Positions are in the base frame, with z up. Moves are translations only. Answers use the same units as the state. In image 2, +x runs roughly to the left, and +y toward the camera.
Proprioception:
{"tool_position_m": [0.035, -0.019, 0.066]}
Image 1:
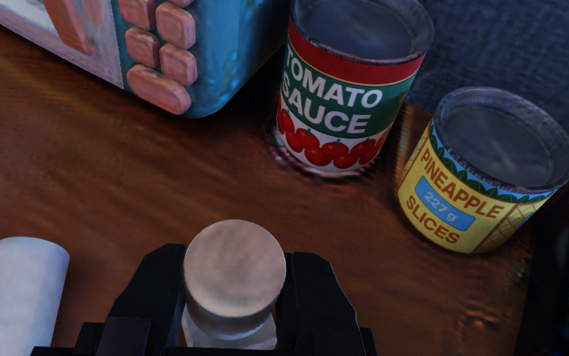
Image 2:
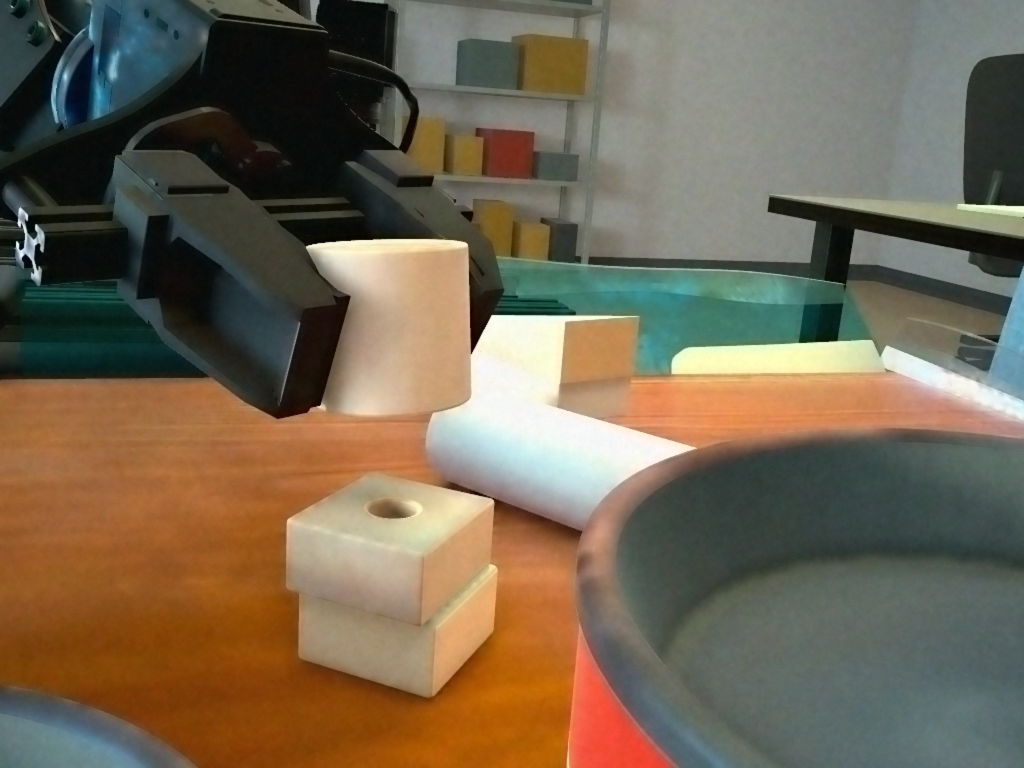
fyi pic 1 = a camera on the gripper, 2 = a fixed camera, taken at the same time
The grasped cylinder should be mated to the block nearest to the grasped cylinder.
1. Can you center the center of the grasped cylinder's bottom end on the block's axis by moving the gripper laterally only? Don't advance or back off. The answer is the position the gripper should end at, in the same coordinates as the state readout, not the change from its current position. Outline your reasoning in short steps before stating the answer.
Now at [0.035, -0.019, 0.066]
Move by [-0.001, 0.002, 0.000]
x: 0.035 - 0.001 = 0.034
y: -0.019 + 0.002 = -0.017
z: 0.066 + 0.000 = 0.066
Final answer: [0.034, -0.017, 0.066]
